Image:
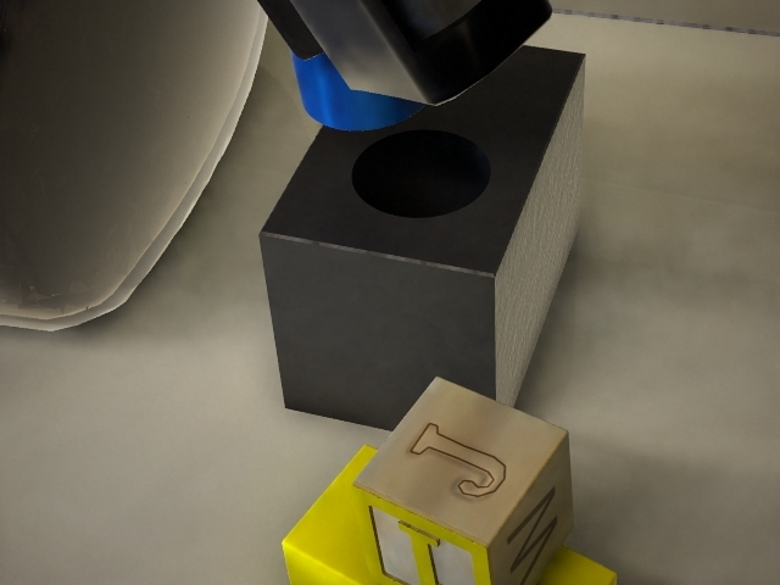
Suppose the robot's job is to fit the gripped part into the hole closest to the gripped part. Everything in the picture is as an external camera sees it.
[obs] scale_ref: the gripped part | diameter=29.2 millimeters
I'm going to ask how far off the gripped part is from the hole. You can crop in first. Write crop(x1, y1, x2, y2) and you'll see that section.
crop(160, 0, 550, 390)
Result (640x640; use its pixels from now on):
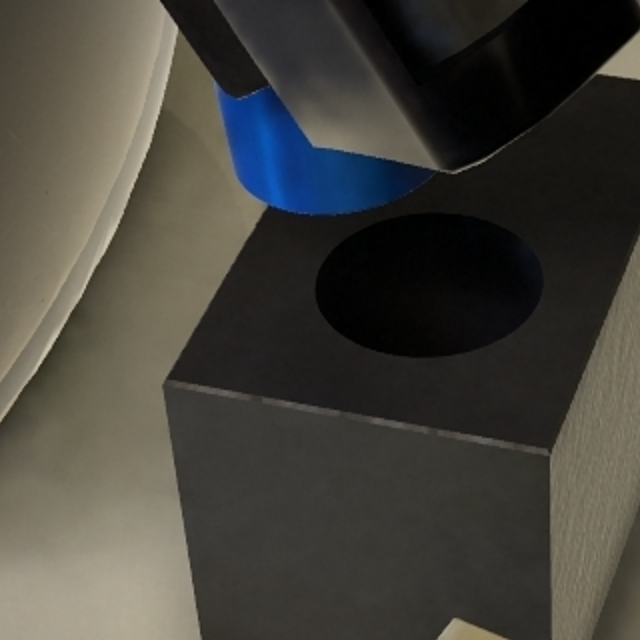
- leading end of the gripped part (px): (344, 148)
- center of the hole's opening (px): (428, 282)
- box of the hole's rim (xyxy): [315, 212, 543, 357]
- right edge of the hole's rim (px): (543, 275)
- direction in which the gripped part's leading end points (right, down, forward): [0.14, 0.72, 0.68]
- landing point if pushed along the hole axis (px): (354, 275)
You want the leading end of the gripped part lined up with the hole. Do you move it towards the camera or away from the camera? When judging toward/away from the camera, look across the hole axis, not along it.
towards
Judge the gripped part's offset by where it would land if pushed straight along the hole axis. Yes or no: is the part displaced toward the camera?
No
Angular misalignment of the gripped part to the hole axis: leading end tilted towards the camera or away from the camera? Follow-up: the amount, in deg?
towards, 1°
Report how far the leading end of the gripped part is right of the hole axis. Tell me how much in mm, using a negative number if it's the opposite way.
-10.0
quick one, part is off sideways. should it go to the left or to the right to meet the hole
to the right
